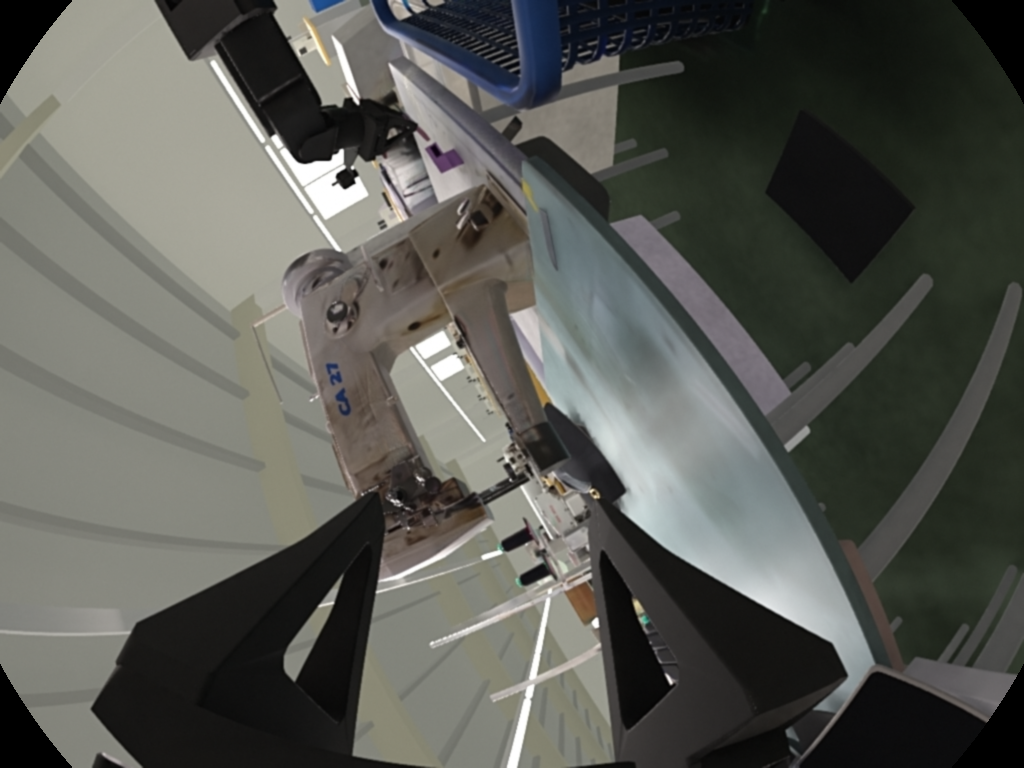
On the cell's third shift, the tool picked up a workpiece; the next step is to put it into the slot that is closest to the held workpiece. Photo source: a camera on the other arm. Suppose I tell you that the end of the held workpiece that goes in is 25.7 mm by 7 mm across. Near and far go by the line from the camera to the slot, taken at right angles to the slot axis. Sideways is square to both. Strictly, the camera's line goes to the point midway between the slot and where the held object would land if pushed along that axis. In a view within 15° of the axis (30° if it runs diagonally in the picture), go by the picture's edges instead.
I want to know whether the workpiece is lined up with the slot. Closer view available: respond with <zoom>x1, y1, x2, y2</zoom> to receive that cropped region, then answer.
<zoom>380, 60, 480, 160</zoom>
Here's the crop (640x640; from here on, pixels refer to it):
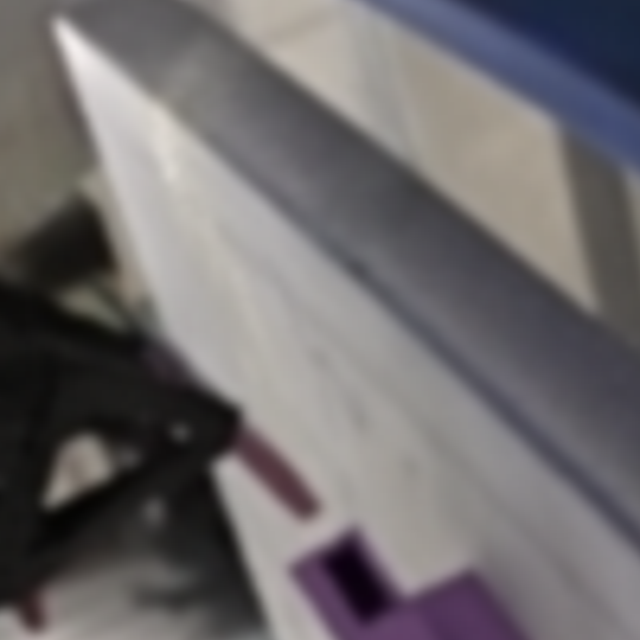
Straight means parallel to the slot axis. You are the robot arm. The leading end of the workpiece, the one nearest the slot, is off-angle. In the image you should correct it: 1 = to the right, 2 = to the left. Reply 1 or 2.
2
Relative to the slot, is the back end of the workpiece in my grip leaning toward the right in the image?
No
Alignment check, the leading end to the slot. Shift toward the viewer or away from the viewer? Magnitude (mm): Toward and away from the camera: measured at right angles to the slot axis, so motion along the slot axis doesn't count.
Can't tell exactly from this view: probably between 6.0 mm toward and 6.0 mm away. I'd look again from closer, or from another side.
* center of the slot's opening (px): [357, 581]
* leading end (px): [304, 502]
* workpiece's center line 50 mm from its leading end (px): [209, 405]
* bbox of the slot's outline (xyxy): [322, 543, 392, 621]
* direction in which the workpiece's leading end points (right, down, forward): [0.30, 0.00, 0.95]
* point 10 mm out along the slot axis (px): [343, 560]
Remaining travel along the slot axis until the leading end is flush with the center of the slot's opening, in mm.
Can't tell exactly at this size: probably 21 to 96 mm. A closer look would help.
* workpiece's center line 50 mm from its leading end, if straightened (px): [228, 386]
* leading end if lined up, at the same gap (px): [308, 506]
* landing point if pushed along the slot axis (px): [353, 577]
